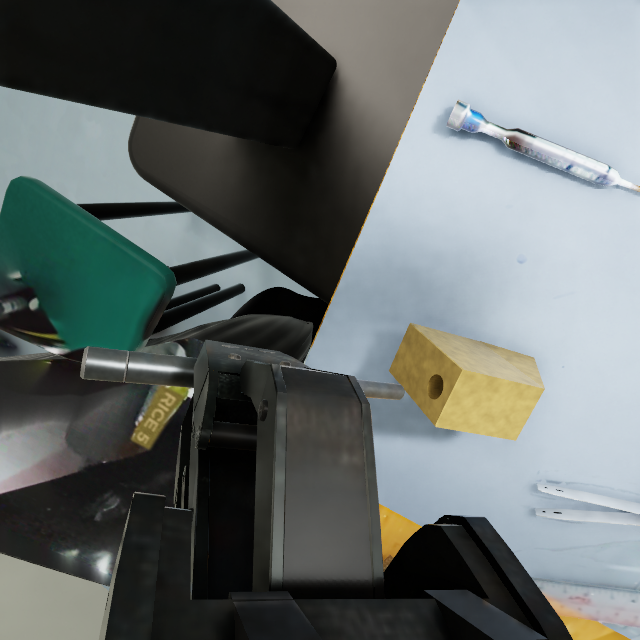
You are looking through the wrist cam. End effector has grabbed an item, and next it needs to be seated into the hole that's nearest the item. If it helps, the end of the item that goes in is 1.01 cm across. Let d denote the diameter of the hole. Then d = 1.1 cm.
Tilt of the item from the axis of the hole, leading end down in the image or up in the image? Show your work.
Leading end at (400, 392)
50 mm back along its center line: (289, 381)
If it were straight, that would be at (289, 369)
The difference has a component of 11.5 px down in the image
At about 2.7 px/mm, that's 11.5 / 2.7 = 4.3 mm
Its rear end leans asin(4.3 / 50) = 5° that way, so its leading end points up in the image
Answer: Up
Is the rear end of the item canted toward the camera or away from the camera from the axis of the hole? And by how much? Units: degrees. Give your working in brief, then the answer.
If it were straight, the item would be seen about 57° from end-on
It's seen about 55° from end-on
Its rear end leans 57 - 55 = 2° toward the camera, so its leading end points away from the camera
Answer: 2° toward
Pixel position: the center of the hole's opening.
(435, 386)
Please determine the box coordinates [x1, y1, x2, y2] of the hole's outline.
[427, 374, 443, 399]
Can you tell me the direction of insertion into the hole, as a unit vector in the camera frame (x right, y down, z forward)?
[0.90, 0.23, 0.37]
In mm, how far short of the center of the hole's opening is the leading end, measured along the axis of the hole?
17.2 mm
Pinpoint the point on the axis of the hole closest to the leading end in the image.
(401, 379)
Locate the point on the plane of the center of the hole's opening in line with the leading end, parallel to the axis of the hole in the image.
(434, 398)
